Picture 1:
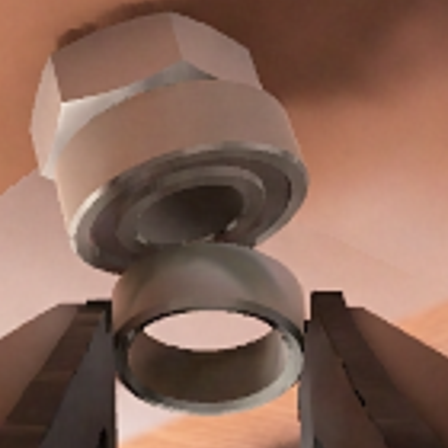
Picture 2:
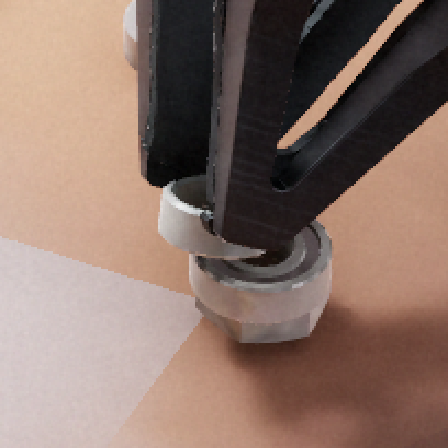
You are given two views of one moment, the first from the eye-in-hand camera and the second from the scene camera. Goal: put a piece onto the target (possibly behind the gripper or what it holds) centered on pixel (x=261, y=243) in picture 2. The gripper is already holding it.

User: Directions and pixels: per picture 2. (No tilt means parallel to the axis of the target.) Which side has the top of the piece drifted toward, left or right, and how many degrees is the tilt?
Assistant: Right, 5°
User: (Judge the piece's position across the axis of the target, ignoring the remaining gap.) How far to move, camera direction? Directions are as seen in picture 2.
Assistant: 4.2 mm away from the camera.
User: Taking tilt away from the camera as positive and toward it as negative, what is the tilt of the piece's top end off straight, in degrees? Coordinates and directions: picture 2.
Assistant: +18°
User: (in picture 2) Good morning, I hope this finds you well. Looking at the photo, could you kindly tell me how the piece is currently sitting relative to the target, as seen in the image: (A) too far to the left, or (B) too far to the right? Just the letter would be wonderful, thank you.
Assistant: A
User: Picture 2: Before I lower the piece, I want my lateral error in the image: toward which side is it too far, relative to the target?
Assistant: The left.
